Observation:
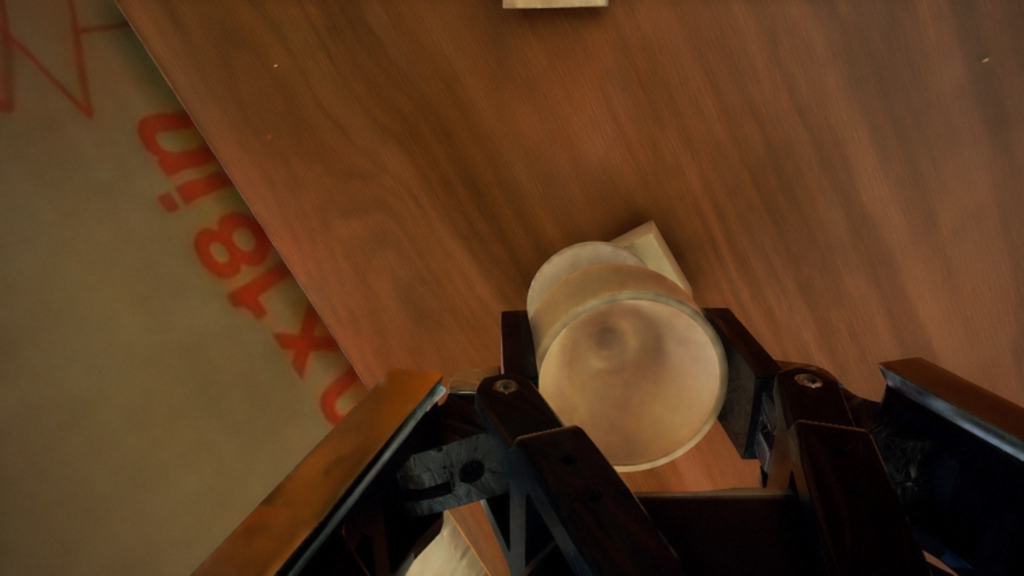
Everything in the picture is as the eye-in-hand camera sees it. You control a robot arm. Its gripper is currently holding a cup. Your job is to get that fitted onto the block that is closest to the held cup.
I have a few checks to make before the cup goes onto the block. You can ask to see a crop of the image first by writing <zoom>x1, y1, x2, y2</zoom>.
<zoom>470, 150, 770, 450</zoom>
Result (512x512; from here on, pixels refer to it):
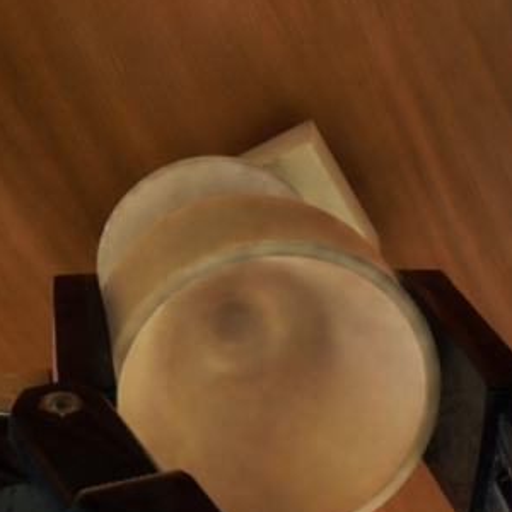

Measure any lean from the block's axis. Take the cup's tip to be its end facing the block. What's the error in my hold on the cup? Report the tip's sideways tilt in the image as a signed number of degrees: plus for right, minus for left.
-13°

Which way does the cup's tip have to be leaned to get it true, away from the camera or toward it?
Toward

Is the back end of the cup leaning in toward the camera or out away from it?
toward

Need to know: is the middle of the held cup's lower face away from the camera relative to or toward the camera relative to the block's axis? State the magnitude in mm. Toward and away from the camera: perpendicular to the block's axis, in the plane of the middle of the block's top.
away, 2.3 mm

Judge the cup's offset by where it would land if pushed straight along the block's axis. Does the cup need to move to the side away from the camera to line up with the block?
No
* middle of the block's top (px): (278, 239)
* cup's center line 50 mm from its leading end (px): (261, 379)
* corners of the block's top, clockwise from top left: (173, 209), (310, 139), (384, 268), (248, 330)
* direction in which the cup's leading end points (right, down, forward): [-0.03, -0.31, 0.95]
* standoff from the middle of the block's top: 10.3 mm
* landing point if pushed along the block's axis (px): (212, 241)
